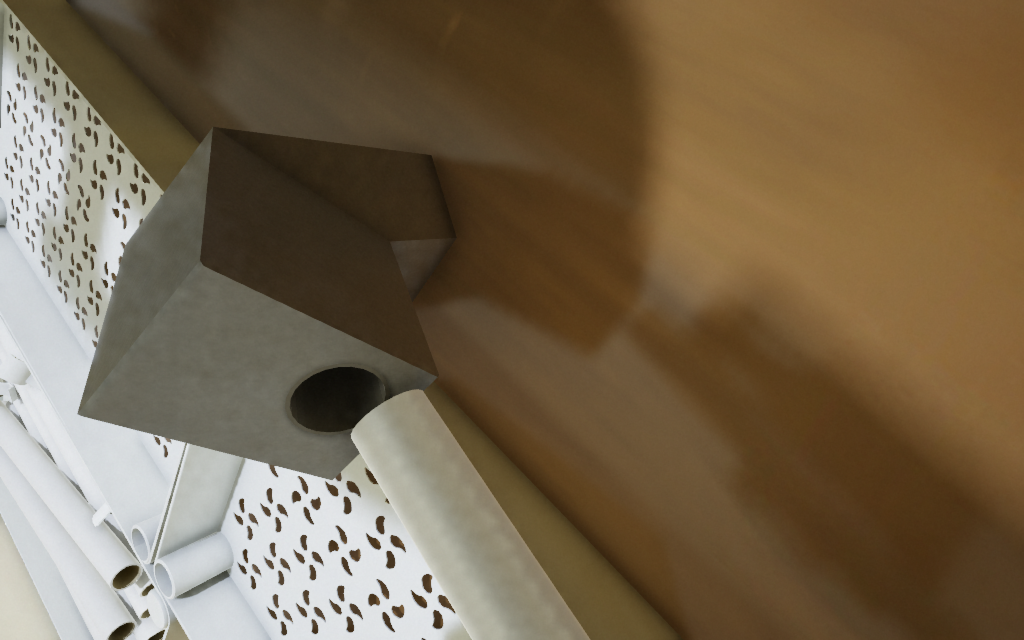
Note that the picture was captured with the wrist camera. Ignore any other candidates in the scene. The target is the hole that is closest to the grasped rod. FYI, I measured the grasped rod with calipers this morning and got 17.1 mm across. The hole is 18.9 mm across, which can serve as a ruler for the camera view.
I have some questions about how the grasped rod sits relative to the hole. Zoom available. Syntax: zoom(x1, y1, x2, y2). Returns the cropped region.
zoom(200, 280, 560, 640)
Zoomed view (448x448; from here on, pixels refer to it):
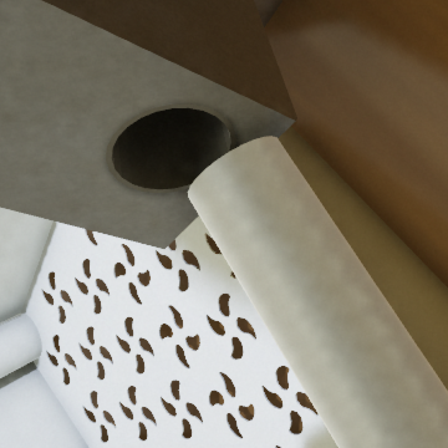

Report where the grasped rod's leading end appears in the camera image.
[234, 168]

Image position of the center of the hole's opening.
[173, 150]

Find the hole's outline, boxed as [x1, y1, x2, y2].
[111, 108, 231, 189]

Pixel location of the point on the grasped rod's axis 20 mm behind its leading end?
[299, 270]

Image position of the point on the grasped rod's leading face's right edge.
[279, 142]

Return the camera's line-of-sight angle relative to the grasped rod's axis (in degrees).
72

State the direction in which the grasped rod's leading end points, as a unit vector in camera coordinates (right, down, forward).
[-0.58, -0.75, 0.32]

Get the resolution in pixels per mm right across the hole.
6.4

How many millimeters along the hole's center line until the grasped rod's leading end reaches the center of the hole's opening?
5 mm

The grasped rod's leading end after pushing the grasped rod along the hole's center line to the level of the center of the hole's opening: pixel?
[229, 147]

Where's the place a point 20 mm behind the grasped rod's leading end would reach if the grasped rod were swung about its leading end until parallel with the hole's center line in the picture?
[260, 269]

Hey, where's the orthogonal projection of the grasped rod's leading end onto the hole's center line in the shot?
[177, 172]

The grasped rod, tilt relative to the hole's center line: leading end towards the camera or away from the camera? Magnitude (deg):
21 degrees towards

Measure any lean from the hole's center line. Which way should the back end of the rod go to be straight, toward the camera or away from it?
Toward the camera, by 21°.

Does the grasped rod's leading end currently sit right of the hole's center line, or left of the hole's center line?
right

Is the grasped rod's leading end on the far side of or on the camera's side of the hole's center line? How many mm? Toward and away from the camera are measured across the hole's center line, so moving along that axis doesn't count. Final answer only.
3 mm to the far side

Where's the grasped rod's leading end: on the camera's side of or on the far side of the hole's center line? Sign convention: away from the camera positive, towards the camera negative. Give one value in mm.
+3
